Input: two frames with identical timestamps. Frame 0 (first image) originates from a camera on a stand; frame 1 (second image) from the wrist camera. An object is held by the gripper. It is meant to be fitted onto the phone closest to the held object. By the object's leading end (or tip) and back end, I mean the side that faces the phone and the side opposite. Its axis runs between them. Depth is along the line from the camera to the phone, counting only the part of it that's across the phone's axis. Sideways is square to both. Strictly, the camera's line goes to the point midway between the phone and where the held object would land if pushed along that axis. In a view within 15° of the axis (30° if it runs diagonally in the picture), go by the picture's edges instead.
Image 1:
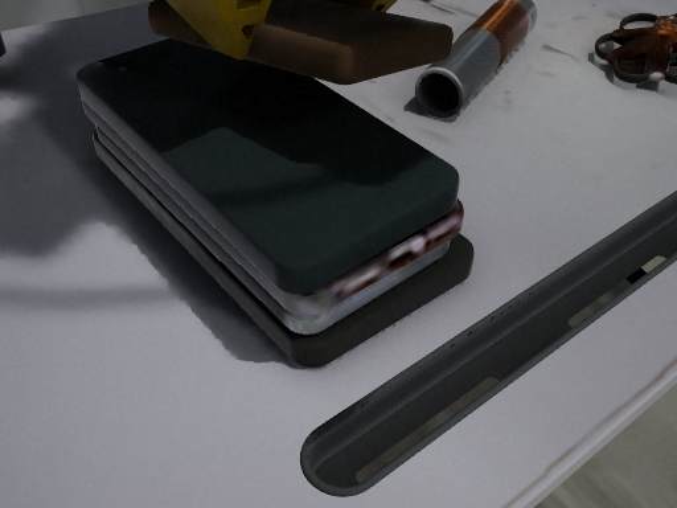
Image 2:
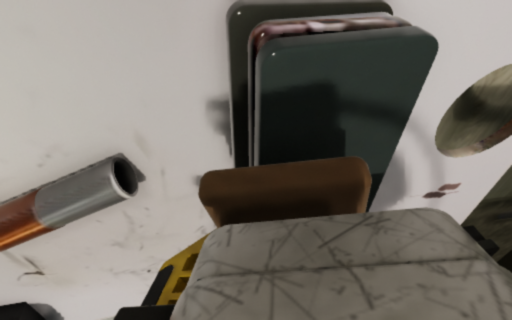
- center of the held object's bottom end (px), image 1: (297, 46)
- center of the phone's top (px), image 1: (248, 115)
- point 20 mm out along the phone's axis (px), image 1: (244, 64)
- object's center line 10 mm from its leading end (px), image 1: (298, 18)
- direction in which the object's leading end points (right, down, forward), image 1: [-0.06, 0.88, 0.48]
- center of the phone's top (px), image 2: (324, 182)
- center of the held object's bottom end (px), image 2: (290, 219)
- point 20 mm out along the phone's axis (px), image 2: (339, 211)
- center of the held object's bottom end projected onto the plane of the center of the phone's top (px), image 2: (280, 191)
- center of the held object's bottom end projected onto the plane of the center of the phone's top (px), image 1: (299, 92)
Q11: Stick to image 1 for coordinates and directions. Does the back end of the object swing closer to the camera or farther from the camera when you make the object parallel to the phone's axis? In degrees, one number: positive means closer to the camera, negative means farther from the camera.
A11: 13
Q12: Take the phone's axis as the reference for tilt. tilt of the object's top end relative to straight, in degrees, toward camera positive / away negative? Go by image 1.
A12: -13°
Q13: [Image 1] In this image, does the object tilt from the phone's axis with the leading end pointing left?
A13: yes
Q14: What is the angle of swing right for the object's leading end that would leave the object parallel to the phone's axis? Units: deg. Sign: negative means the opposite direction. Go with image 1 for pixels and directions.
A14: 4
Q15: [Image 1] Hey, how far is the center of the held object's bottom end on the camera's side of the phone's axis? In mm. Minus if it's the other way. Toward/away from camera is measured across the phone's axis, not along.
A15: -15
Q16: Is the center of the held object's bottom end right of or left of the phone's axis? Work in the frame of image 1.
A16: right
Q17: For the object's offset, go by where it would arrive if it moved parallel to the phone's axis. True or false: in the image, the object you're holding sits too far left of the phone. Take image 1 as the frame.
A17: False
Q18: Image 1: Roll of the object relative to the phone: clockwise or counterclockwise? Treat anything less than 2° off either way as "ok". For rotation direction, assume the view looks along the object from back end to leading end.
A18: counterclockwise
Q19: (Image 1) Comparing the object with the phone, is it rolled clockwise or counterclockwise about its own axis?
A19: counterclockwise
